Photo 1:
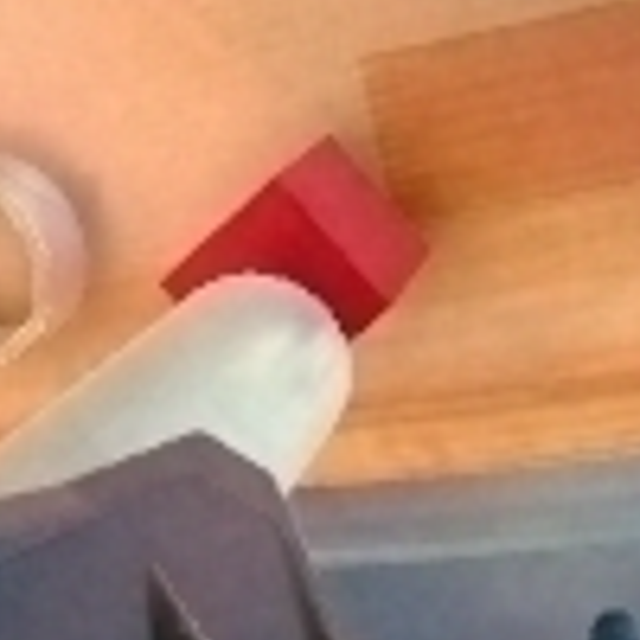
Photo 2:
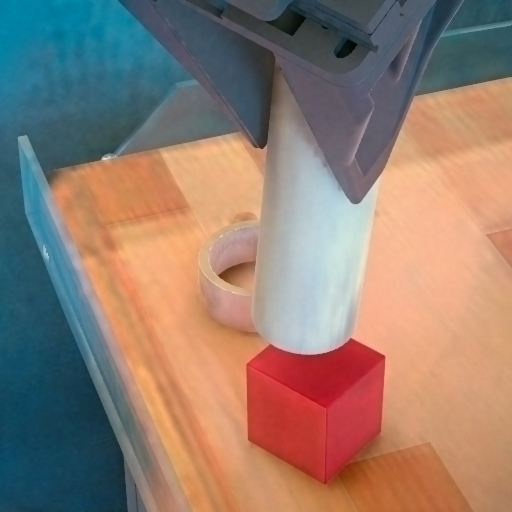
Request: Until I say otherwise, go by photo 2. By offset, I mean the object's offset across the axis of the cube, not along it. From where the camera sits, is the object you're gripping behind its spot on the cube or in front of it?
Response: In front
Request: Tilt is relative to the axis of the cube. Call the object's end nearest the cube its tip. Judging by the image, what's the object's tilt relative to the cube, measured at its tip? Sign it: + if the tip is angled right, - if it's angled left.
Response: -4°
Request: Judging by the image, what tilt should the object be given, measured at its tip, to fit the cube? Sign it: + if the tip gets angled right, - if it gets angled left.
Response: 4°
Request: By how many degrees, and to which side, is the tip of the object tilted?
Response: 4° to the left
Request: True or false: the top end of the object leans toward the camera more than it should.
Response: True
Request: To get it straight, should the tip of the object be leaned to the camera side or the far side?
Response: Lean it 3° to the camera side.
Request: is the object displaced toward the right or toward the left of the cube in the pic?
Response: toward the left
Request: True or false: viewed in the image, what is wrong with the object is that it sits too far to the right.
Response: False
